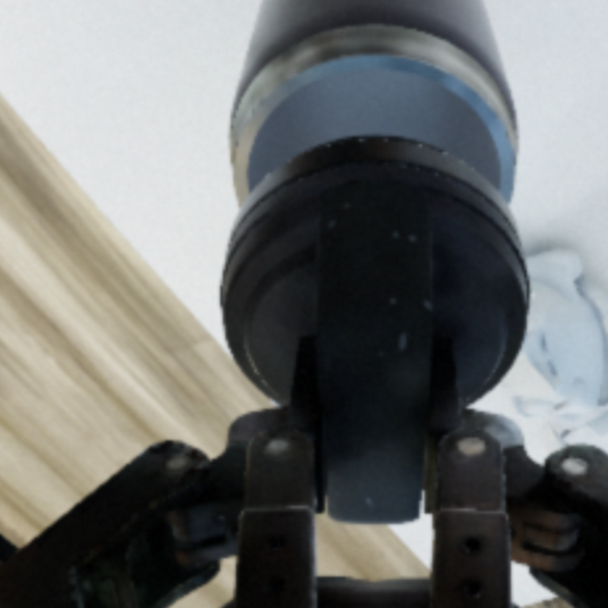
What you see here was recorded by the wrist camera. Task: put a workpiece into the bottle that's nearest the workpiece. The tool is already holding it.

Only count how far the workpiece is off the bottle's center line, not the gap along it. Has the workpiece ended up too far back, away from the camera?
Yes
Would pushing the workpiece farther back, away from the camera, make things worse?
Yes
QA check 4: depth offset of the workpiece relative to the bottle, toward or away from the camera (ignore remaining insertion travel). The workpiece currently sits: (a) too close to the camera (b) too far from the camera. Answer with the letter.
b
